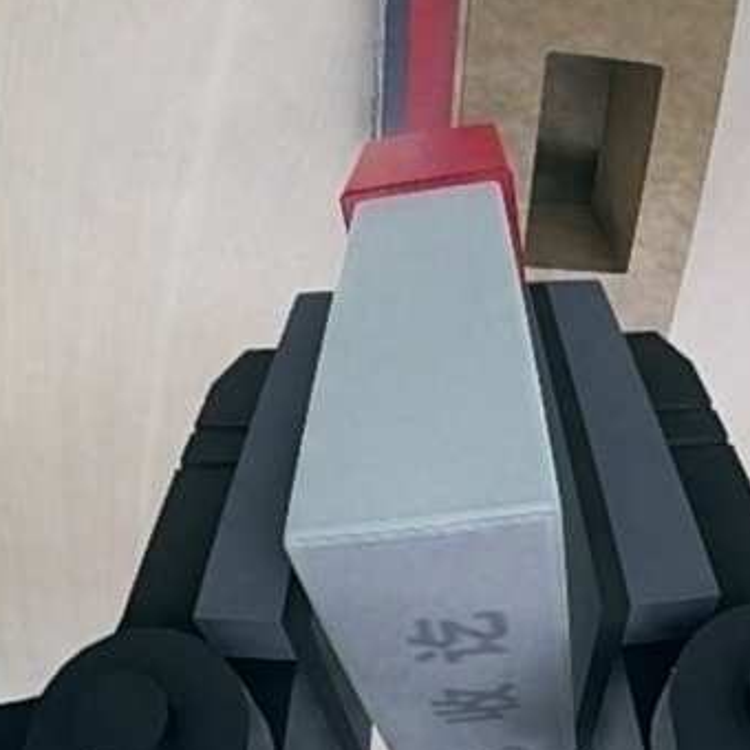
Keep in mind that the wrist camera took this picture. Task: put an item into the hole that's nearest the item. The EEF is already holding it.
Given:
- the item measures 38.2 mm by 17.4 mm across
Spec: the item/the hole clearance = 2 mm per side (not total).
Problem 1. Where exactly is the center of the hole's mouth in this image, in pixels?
(591, 169)
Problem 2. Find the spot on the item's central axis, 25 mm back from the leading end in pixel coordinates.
(453, 361)
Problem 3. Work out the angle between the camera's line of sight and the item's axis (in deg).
24
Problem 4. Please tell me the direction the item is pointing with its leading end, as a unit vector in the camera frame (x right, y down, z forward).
[-0.03, -0.55, 0.84]
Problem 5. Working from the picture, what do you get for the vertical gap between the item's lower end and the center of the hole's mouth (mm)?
34.8
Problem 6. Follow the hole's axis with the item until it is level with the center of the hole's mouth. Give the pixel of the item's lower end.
(448, 184)
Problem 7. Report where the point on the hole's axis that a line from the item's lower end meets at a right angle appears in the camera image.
(638, 244)
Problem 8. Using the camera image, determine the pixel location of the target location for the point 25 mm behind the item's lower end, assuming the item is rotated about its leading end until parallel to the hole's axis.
(452, 366)
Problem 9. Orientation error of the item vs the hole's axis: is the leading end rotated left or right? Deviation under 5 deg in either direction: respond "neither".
neither
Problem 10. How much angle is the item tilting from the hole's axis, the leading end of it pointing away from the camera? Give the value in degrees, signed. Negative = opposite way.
1
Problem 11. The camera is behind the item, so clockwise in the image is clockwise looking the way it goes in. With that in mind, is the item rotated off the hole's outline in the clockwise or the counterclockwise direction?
It's rotated off in the counterclockwise direction.
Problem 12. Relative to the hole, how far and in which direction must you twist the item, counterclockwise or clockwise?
Twist it 12° clockwise.
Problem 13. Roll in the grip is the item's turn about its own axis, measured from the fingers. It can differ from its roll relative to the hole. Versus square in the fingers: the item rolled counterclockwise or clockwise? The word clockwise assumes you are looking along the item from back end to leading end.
Counterclockwise
